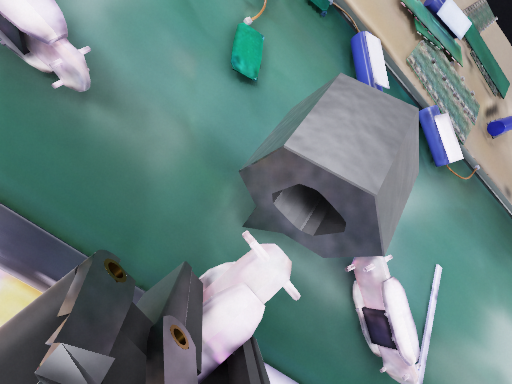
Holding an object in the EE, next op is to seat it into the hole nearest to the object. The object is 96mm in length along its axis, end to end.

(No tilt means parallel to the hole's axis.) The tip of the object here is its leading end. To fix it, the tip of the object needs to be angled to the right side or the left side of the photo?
It needs to be angled to the left side.

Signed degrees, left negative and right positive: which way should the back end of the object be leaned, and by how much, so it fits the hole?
+17°

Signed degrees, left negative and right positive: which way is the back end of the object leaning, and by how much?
-17°

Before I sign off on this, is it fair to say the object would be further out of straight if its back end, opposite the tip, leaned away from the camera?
Yes

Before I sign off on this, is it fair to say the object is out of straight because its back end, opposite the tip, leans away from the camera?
Yes

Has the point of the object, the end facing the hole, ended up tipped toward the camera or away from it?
Toward the camera
